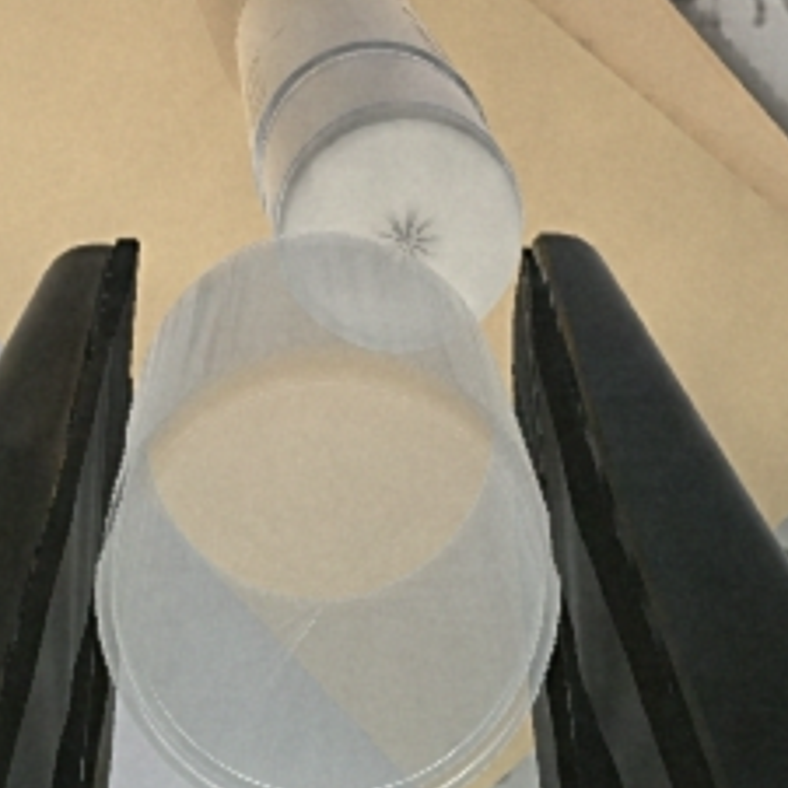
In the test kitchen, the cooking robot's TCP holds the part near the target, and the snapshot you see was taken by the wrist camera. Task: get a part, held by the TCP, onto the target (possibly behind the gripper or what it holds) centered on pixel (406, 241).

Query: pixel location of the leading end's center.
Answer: (319, 418)

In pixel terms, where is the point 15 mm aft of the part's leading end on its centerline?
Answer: (324, 513)

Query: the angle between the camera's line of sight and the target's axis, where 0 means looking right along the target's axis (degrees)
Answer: 22.1 degrees

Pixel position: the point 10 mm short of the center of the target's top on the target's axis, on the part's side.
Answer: (423, 285)

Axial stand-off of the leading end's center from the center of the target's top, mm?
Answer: 29.8 mm

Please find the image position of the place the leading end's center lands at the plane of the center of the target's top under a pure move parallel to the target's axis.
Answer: (290, 257)

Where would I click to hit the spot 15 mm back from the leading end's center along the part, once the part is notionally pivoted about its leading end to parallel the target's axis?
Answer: (342, 538)

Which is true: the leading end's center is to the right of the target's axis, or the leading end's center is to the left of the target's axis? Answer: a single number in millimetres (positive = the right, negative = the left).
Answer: -10.4

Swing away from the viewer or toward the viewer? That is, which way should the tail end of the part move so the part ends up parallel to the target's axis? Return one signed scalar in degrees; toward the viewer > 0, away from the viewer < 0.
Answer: -6.8

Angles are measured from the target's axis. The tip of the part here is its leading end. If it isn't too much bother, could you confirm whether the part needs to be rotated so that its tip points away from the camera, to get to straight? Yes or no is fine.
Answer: No
